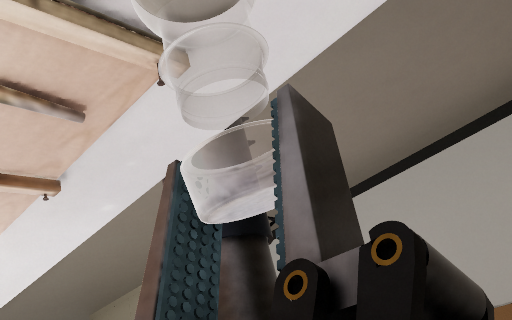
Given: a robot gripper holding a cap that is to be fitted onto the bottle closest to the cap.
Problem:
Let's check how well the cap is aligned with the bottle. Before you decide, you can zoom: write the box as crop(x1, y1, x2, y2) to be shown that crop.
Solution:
crop(100, 0, 320, 220)
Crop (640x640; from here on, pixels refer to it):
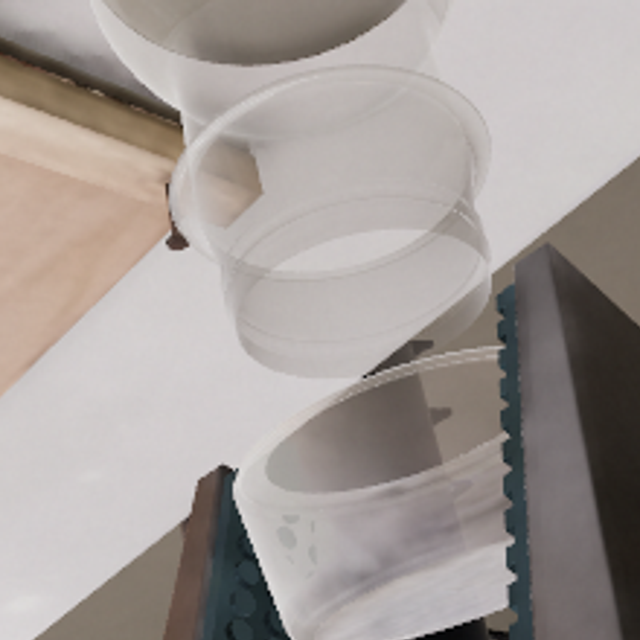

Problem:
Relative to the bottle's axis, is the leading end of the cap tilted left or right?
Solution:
Left

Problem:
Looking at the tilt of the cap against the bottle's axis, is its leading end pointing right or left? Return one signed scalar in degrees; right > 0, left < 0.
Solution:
-5

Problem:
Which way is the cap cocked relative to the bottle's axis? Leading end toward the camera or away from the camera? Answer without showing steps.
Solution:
Toward
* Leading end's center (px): (406, 432)
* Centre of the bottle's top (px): (361, 289)
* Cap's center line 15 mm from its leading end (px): (447, 549)
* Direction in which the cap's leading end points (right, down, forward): [-0.32, -0.90, 0.29]
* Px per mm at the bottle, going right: 8.1
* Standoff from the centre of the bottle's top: 20.8 mm
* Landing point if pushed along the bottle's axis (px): (368, 285)
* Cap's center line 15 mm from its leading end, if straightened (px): (435, 547)
